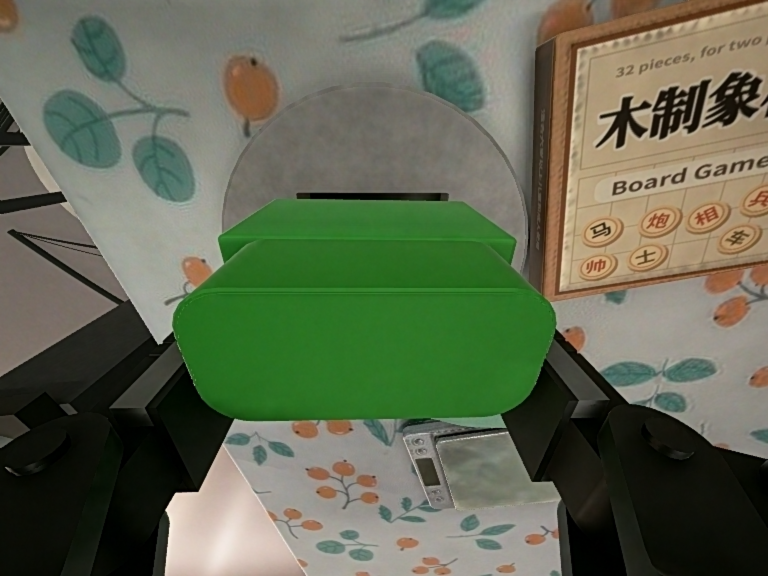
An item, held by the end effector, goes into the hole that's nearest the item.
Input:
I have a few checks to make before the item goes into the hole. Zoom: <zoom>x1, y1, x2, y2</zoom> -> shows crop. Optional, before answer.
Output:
<zoom>150, 80, 570, 500</zoom>
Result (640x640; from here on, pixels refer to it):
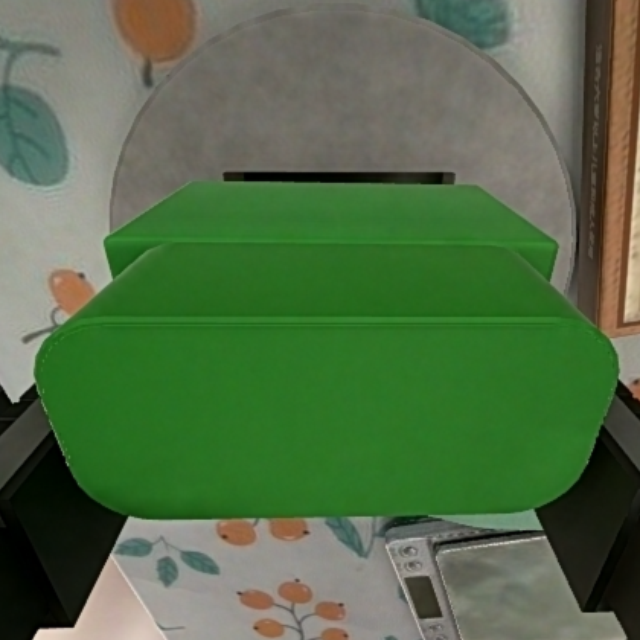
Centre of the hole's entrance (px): (340, 280)
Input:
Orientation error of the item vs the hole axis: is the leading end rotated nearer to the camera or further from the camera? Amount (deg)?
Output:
0 deg
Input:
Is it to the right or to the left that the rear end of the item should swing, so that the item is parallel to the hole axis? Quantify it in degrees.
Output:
4 deg left
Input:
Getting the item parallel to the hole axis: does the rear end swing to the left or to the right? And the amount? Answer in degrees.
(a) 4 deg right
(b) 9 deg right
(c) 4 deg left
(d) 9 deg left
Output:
c
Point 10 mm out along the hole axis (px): (338, 294)
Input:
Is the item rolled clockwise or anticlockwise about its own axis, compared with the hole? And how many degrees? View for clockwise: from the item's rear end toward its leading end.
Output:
1 deg clockwise
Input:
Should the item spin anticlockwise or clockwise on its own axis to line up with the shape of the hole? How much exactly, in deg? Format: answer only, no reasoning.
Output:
1 deg anticlockwise
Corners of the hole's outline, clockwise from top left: (222, 171), (455, 172), (436, 369), (249, 366)
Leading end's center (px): (336, 313)
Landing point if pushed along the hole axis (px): (343, 269)
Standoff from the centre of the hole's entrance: 30 mm
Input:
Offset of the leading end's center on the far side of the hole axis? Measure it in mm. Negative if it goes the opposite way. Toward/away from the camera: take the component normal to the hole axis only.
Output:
-4
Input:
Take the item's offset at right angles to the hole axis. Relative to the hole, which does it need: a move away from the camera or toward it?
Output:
away
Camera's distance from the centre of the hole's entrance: 13.5 cm
